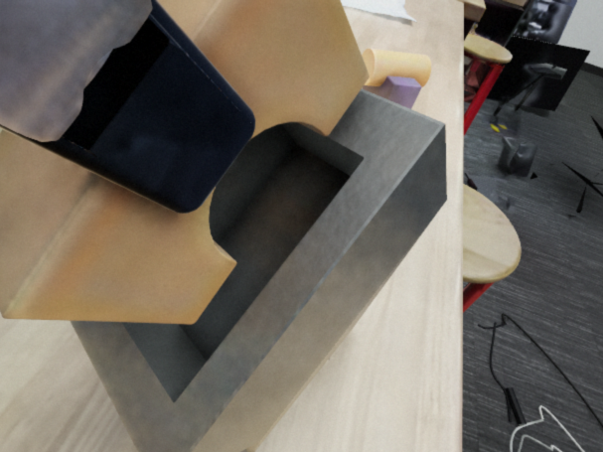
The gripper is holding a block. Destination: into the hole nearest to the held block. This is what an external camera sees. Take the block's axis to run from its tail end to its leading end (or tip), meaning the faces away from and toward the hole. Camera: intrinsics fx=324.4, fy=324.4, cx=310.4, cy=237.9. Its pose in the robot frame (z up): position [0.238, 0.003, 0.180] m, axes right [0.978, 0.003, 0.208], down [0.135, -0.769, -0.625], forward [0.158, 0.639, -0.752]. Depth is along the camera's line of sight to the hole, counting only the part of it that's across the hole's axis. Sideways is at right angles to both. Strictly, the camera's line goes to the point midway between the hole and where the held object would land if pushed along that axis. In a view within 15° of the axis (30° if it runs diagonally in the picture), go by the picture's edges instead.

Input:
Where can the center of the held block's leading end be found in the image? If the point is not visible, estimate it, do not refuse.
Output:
(236, 171)
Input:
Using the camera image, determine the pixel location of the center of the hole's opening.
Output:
(224, 238)
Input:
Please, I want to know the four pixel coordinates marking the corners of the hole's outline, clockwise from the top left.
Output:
(264, 102), (365, 157), (174, 405), (109, 303)
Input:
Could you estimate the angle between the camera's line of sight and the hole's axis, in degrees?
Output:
41°
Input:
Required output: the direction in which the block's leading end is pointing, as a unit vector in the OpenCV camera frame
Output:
[0.42, 0.26, 0.87]
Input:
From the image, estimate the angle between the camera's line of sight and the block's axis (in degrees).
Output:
46°
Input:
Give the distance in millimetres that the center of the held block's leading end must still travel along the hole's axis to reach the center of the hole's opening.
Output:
4 mm
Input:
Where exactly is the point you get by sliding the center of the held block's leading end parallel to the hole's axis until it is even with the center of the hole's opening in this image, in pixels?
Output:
(246, 178)
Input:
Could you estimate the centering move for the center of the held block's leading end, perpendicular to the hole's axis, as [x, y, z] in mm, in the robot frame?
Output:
[-3.5, -15.2, -9.4]
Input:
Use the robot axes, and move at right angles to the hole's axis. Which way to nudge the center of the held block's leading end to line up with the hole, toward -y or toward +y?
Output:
-y
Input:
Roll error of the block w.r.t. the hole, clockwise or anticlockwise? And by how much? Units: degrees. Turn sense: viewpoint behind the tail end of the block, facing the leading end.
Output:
anticlockwise, 1°
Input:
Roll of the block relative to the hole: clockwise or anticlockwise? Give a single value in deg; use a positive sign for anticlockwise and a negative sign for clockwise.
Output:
1
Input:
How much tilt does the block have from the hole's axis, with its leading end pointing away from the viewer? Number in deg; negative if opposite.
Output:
-1
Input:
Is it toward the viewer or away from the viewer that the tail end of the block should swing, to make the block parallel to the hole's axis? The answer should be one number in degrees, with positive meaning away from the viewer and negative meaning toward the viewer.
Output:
-1
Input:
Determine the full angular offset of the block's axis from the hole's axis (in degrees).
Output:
3°
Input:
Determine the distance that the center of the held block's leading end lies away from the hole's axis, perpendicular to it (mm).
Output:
18 mm
